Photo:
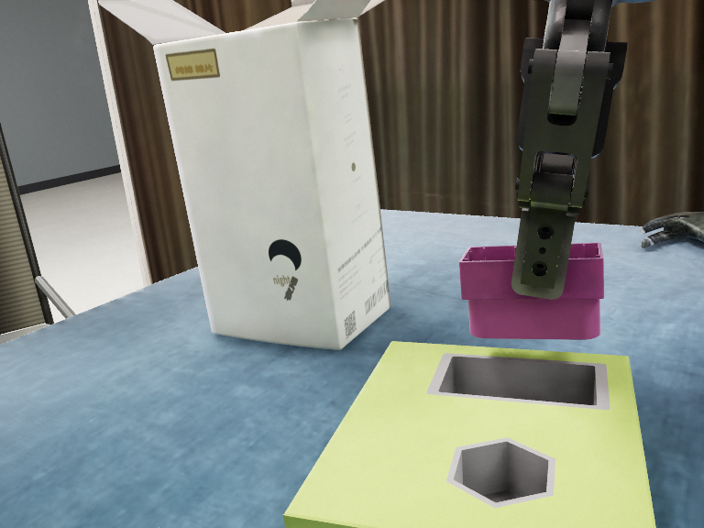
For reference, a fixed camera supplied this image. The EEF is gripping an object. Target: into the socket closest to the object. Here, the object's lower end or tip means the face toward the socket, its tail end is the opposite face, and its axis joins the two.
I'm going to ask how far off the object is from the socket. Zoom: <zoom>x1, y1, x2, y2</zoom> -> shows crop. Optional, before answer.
<zoom>390, 180, 690, 480</zoom>
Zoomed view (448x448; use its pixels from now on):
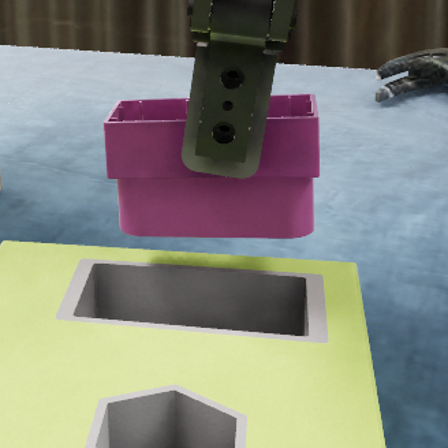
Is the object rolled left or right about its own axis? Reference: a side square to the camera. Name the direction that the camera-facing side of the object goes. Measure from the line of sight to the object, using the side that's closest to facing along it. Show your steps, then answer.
Across its lower end, its midline runs from [122, 221] to [314, 223]
Square to the camera, that would run from [121, 223] to [313, 221]
So it's rolled about 4° left
Final answer: Left
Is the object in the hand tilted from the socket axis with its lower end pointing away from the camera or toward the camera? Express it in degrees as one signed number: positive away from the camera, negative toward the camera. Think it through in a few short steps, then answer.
If it were straight, the object would be seen about 66° from end-on
It's seen about 70° from end-on
Its tail end leans 70 - 66 = 4° away from the camera, so its lower end points toward the camera
Final answer: -4
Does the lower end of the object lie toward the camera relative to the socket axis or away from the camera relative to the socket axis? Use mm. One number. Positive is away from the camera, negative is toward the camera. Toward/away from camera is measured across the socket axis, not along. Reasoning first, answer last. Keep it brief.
Lower end at [215, 222], socket at [191, 296]
Gap along the axis ≈ 18.1 mm
Pushed straight in, it lands at [215, 273]
Its miss has a component of 23.7 px away from the camera
Scale that way ≈ 1.46 px/mm
Offset = 23.7 / 1.46 = 16.2 mm
Final answer: 16.2
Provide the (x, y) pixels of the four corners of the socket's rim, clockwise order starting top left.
[93, 262], [306, 277], [309, 337], [72, 316]
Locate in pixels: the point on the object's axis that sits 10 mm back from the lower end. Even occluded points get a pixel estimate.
[213, 193]
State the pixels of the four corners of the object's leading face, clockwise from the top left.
[128, 207], [312, 208], [315, 239], [116, 236]
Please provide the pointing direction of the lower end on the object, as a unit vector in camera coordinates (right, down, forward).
[0.11, 0.97, 0.23]
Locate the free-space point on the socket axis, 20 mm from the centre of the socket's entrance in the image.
[190, 238]
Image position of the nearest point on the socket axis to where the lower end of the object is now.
[191, 243]
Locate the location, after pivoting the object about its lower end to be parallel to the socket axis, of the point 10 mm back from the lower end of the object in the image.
[215, 193]
